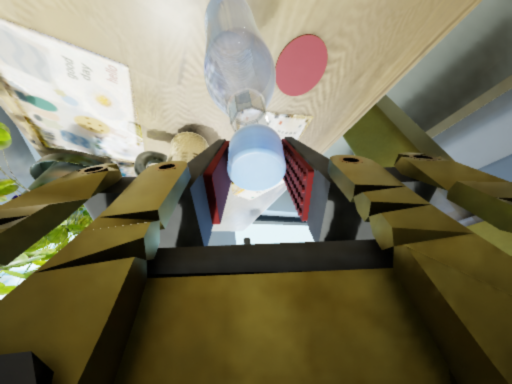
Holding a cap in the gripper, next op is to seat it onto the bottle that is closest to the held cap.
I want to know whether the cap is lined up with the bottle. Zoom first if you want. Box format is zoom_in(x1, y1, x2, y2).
zoom_in(190, 60, 310, 180)
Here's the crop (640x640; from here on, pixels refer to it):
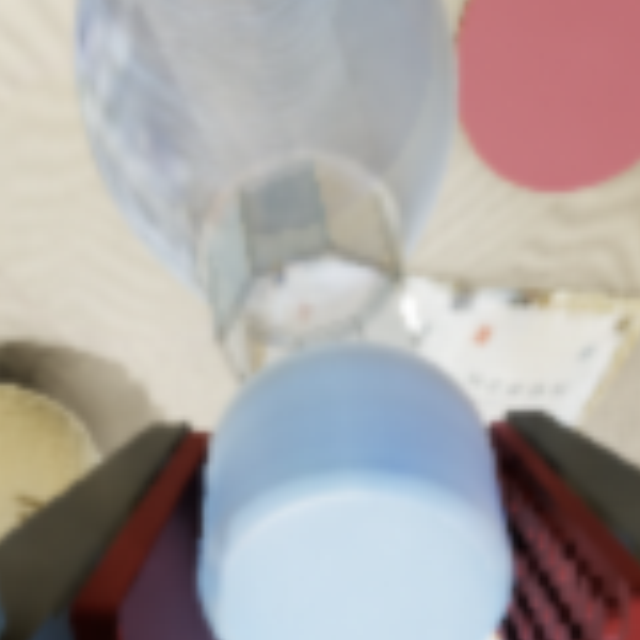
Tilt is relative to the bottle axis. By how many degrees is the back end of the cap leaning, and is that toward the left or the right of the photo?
5°, toward the left.
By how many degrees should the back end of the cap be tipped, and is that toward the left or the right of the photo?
5°, toward the right.
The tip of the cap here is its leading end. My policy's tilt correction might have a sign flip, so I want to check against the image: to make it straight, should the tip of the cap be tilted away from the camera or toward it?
The tip should be tilted toward the camera.
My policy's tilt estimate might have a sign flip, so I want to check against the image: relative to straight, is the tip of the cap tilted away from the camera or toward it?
The tip is tilted away from the camera.
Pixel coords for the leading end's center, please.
[349, 468]
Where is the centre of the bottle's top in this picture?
[320, 342]
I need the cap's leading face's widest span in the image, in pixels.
282
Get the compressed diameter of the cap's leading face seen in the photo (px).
236
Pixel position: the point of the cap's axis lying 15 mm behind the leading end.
[354, 556]
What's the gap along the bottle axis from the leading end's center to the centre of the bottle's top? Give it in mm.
22.6 mm
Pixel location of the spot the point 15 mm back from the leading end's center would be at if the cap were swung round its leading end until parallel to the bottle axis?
[370, 568]
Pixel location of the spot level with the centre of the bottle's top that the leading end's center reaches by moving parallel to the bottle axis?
[323, 343]
